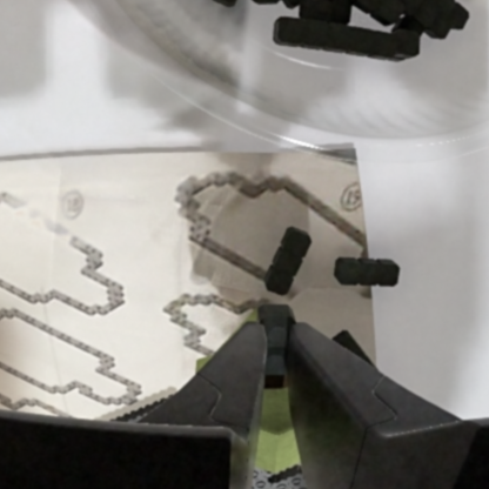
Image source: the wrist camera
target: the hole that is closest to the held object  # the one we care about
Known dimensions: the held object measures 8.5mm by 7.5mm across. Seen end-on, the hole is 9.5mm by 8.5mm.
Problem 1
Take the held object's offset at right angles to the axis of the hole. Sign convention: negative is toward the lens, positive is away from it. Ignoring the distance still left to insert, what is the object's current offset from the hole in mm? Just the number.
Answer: -7.4
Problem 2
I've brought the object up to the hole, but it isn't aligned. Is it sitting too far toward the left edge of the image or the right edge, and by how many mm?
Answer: The right edge, 0.7 mm
